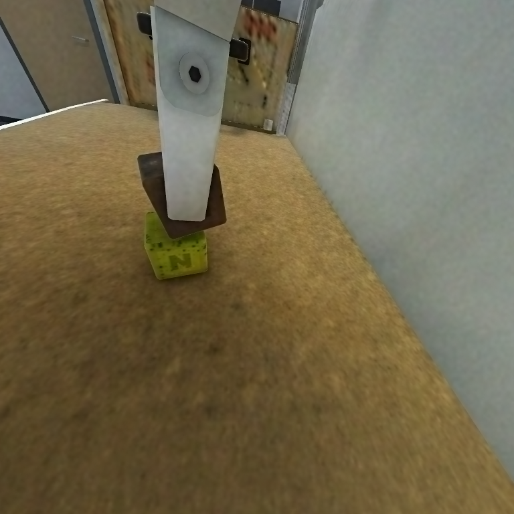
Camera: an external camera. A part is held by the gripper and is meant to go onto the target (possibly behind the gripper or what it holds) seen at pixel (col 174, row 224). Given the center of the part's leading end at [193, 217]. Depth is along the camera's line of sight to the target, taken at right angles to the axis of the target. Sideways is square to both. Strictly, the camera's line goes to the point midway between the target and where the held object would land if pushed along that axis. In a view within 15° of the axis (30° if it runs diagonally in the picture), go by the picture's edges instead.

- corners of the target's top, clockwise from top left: [145, 211], [197, 208], [205, 237], [144, 244]
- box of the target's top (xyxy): [144, 208, 205, 244]
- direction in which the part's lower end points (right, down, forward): [0.00, 0.65, 0.76]
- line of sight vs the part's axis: 55°
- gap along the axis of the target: 5.4 mm
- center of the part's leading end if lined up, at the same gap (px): [173, 217]
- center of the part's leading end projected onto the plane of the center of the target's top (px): [194, 223]

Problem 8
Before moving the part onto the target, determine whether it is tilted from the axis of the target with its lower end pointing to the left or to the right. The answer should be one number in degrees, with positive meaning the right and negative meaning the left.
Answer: 10

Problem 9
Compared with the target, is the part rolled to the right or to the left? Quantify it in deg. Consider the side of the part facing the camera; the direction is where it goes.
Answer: right, 6°
